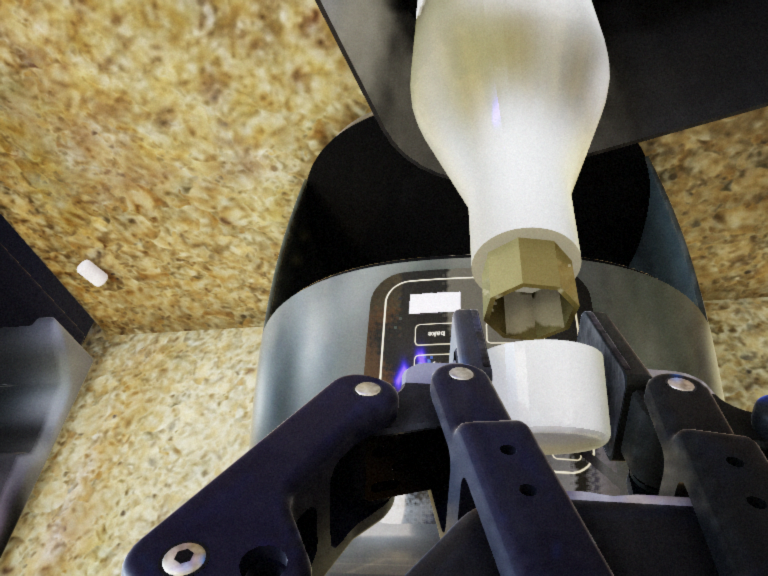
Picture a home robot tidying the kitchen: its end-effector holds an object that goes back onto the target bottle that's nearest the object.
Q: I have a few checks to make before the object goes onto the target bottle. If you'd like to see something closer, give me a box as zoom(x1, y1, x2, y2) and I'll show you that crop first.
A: zoom(360, 240, 680, 560)
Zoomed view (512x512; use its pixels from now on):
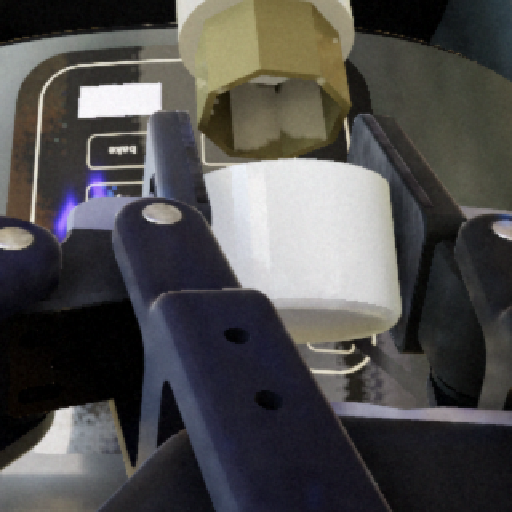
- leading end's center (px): (283, 195)
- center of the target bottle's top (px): (273, 117)
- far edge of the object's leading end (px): (287, 224)
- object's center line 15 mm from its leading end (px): (290, 292)
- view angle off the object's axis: 71 degrees
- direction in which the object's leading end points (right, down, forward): [0.04, -0.90, 0.43]
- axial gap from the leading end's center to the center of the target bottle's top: 1.7 cm
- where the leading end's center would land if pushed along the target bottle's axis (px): (274, 107)
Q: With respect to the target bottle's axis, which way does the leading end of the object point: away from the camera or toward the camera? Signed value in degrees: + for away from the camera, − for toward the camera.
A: -15
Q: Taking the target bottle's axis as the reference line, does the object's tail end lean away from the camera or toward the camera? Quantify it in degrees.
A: away, 15 degrees
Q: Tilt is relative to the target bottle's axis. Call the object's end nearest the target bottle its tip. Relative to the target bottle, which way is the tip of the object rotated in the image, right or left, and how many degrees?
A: Right, 2 degrees
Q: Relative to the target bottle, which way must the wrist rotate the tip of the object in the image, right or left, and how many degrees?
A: Left, 2 degrees
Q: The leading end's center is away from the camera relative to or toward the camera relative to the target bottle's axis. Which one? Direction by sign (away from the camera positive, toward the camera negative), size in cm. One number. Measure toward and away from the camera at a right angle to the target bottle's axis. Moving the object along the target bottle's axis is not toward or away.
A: -0.3
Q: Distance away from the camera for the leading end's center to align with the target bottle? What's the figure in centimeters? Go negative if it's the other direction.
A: +0.3
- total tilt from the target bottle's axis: 16 degrees
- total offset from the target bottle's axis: 0.3 cm
